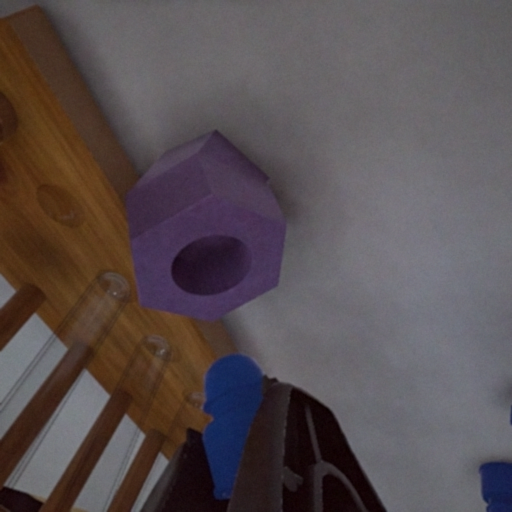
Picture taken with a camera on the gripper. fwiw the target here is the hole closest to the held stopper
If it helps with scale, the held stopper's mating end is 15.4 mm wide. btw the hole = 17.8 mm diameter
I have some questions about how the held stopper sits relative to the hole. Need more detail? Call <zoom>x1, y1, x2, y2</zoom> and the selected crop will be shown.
<zoom>80, 190, 360, 470</zoom>
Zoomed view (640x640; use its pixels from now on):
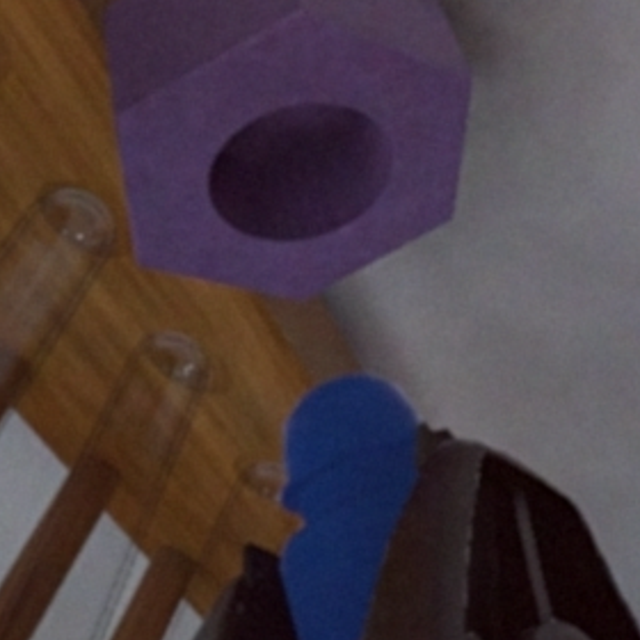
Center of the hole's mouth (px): (302, 175)
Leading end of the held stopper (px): (337, 394)
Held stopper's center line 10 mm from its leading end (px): (378, 517)
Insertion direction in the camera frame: [-0.26, -0.66, 0.70]
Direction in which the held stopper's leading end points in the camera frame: [-0.33, -0.78, 0.54]
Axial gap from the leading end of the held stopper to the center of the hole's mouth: 24.4 mm
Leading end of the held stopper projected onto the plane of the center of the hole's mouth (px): (281, 182)
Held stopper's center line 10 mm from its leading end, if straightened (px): (367, 510)
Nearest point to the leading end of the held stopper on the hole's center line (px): (362, 386)
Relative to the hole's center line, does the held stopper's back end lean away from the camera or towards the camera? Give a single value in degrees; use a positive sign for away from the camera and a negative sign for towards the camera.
12
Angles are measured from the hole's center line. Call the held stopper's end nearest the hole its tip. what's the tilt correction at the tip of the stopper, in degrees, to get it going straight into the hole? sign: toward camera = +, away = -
-12°
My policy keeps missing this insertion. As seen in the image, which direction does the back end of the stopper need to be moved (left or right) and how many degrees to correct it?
Left, 3 degrees
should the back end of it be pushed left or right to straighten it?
left
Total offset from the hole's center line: 2.1 mm
